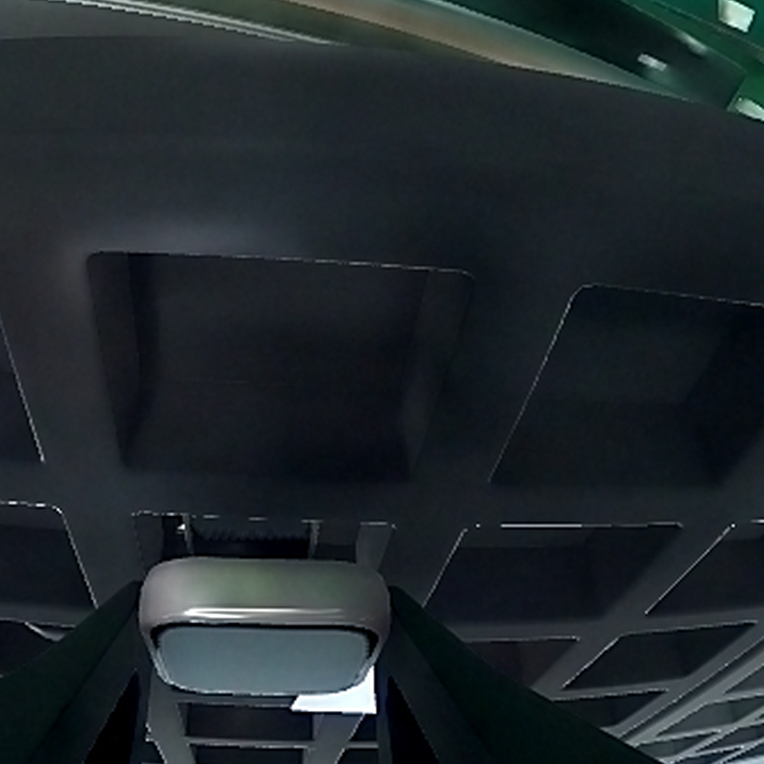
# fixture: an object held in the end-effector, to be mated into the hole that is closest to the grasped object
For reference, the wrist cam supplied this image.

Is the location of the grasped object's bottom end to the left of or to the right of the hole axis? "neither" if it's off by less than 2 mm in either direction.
neither

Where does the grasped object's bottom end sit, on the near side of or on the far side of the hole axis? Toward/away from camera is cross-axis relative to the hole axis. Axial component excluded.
far side

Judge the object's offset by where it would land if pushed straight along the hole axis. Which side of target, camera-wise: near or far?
Far.

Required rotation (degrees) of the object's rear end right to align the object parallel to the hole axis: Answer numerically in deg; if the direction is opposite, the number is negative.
-1

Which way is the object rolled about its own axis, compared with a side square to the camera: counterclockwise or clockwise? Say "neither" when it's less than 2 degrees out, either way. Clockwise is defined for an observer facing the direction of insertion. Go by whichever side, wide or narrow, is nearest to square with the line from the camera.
neither

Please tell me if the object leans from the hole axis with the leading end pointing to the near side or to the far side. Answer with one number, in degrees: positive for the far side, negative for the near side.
-3

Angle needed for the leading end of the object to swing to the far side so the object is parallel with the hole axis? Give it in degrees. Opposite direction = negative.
3

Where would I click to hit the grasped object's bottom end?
(264, 600)

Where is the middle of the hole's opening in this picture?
(273, 390)

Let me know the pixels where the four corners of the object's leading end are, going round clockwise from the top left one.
(150, 546), (382, 552), (349, 639), (176, 634)

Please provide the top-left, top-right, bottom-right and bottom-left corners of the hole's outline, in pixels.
(80, 252), (484, 273), (411, 488), (120, 474)

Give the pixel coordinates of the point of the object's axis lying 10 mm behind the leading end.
(263, 658)

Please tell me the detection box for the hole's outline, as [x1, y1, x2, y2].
[80, 252, 484, 488]

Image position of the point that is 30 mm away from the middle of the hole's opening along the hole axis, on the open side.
(269, 540)

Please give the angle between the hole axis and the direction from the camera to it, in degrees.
49 degrees

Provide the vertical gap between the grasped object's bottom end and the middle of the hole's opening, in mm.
33.4 mm

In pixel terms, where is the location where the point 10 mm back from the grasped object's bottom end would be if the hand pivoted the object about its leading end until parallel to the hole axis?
(262, 657)

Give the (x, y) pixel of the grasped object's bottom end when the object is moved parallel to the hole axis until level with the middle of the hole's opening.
(269, 440)

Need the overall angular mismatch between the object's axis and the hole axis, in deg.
4 degrees
